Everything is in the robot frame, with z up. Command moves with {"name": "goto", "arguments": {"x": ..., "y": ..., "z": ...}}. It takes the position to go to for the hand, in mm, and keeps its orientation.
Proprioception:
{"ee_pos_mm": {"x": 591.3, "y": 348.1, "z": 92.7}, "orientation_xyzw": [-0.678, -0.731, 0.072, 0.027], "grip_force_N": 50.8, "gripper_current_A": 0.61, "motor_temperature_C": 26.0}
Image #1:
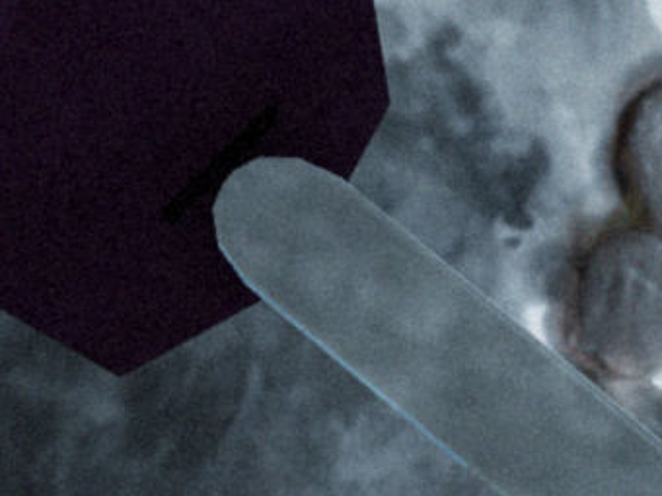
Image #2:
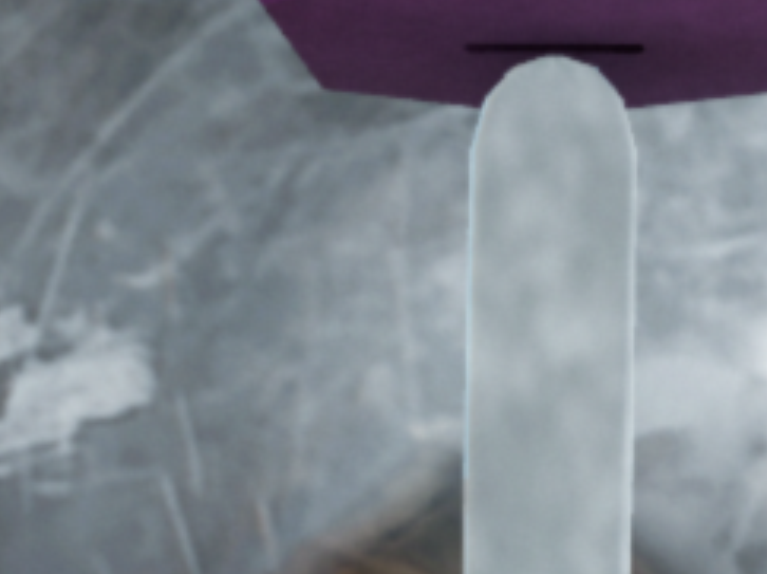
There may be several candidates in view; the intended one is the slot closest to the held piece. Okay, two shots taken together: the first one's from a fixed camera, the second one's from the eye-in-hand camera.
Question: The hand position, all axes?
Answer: {"x": 591.3, "y": 348.1, "z": 92.7}
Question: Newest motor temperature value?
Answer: 26.0 C
